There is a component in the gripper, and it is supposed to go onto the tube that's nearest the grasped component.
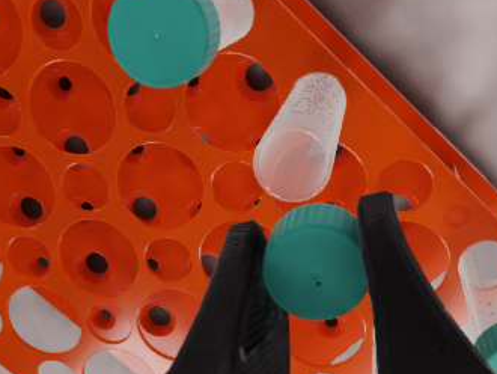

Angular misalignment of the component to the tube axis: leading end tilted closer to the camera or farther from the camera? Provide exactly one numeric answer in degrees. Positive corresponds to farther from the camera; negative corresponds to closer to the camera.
-0.5
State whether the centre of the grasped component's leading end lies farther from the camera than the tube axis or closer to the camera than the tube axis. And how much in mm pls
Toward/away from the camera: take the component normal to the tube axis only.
13 mm farther
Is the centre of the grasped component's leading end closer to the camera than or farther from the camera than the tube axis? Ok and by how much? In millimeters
13 mm farther
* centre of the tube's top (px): (292, 164)
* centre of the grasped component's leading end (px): (319, 251)
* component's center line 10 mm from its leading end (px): (315, 273)
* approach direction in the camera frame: [0.18, -0.43, 0.89]
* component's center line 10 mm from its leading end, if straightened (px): (315, 272)
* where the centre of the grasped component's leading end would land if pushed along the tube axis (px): (322, 234)
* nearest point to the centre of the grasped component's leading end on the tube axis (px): (286, 178)
